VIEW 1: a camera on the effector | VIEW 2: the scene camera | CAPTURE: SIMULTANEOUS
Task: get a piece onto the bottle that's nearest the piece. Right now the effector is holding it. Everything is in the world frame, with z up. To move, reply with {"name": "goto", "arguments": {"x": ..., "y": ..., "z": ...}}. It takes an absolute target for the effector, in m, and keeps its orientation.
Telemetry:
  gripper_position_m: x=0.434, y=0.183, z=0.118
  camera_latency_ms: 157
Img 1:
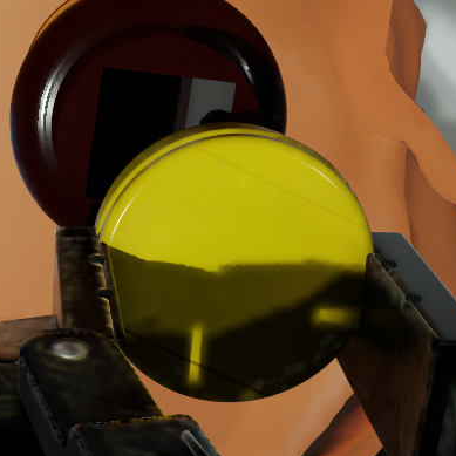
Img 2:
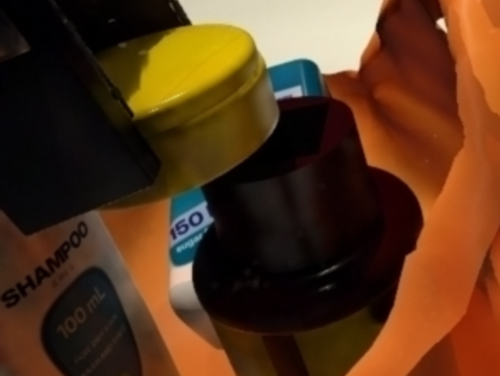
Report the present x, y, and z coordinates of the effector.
x=0.434, y=0.183, z=0.118
